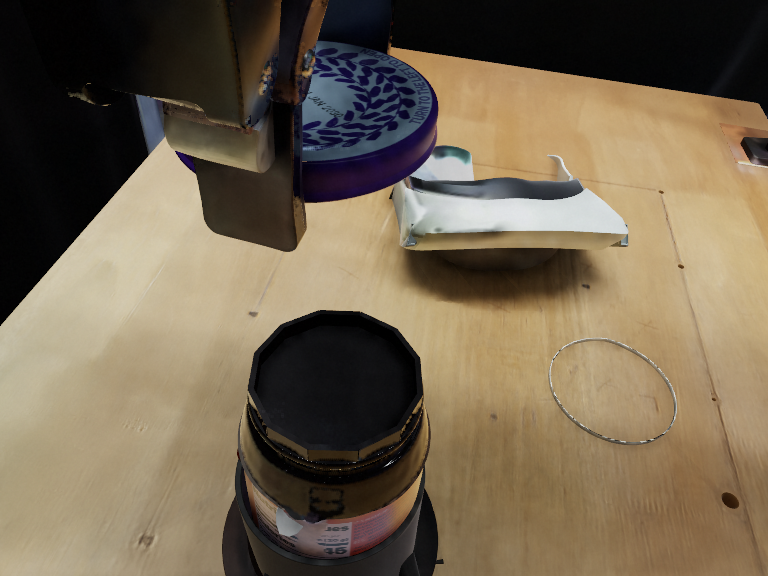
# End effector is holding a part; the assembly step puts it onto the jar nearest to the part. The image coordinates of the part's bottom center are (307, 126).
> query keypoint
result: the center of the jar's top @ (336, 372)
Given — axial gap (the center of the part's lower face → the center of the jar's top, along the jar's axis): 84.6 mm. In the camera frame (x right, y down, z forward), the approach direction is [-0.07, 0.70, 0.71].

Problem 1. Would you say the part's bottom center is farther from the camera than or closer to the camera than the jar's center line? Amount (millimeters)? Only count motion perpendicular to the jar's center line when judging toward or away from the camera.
14.9 mm farther

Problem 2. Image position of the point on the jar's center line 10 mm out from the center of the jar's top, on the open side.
(337, 354)

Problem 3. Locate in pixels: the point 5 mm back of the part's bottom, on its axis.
(306, 108)

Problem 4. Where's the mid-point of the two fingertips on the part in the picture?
(309, 177)

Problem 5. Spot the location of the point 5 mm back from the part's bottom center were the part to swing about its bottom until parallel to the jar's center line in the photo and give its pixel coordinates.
(307, 108)

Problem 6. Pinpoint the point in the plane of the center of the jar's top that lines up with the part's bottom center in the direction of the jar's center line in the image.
(311, 339)

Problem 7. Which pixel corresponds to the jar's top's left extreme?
(247, 374)

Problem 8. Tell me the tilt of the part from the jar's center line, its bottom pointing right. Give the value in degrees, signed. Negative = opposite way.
1.5

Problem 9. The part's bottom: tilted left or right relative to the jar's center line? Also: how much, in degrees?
1.5° right
